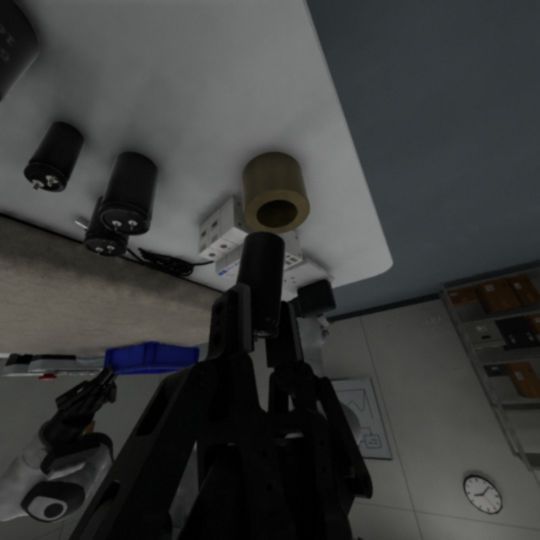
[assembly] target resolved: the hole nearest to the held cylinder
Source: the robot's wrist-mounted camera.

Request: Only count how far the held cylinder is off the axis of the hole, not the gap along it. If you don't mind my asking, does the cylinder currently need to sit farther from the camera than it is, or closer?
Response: farther
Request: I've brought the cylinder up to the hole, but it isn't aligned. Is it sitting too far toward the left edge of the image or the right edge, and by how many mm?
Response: The left edge, 11.7 mm
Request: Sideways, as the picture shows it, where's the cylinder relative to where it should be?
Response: Too far left
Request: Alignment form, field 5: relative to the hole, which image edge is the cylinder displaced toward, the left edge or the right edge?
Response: Left edge
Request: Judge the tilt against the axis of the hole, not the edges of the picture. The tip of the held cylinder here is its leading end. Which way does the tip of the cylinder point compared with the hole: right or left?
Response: Right
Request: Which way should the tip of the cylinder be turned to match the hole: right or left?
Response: Left
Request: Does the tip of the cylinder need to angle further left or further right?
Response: Further left
